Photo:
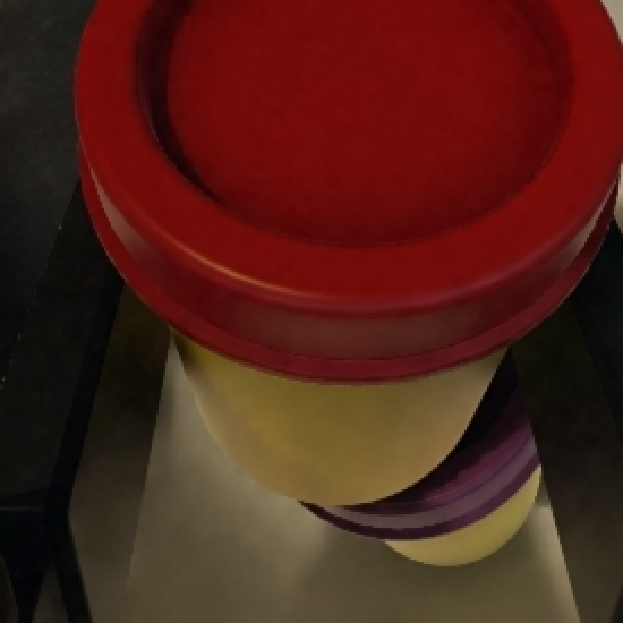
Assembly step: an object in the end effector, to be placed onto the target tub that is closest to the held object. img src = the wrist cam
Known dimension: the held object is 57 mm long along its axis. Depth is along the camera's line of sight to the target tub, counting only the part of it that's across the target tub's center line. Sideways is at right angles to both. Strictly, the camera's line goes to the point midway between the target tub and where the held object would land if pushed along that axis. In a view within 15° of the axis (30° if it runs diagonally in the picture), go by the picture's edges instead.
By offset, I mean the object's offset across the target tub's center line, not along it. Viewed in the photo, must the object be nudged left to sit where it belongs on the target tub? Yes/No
No
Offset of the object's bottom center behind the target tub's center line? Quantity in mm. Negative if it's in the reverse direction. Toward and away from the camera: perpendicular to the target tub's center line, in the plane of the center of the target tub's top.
-6
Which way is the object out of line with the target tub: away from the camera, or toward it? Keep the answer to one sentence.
It is out of line toward the camera.
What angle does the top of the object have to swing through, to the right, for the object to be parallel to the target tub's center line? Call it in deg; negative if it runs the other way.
-12
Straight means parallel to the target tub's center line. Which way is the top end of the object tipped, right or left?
It's tipped right.
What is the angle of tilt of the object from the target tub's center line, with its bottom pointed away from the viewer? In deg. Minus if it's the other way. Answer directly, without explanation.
7
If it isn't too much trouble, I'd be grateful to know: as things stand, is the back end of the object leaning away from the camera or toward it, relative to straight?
Toward
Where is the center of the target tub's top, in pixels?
(391, 323)
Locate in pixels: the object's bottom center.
(337, 340)
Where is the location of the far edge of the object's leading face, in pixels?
(288, 217)
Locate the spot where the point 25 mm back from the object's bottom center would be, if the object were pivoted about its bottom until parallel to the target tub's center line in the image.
(285, 240)
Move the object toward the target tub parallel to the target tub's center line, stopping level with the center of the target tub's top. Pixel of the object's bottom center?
(363, 389)
